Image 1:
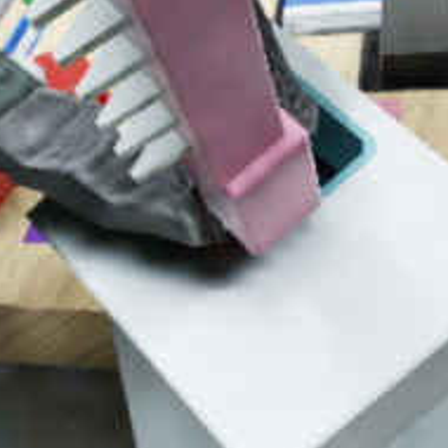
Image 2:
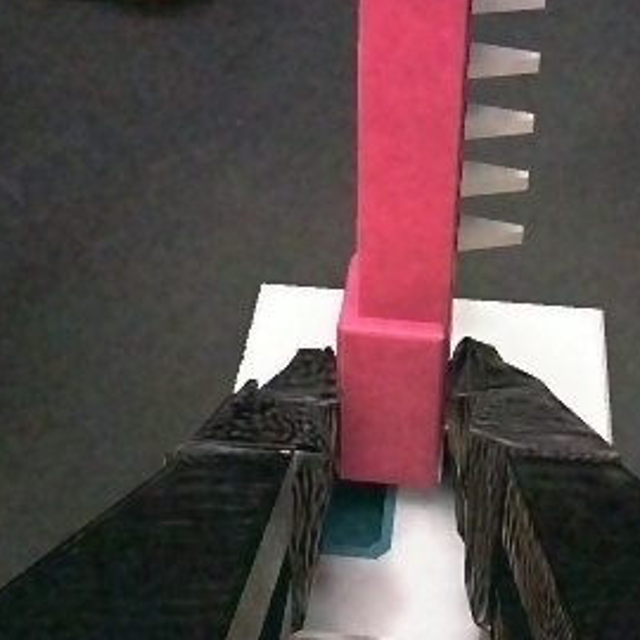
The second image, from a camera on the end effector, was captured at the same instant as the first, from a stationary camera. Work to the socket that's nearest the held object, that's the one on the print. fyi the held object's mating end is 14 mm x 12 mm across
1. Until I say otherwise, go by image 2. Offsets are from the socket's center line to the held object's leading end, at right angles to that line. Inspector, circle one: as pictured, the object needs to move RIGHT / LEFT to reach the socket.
Left

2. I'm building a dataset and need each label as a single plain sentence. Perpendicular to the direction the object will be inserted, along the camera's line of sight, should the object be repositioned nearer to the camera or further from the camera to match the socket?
It should be repositioned nearer to the camera.

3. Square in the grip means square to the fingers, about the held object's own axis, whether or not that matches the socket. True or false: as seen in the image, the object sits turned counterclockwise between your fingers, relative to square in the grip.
False
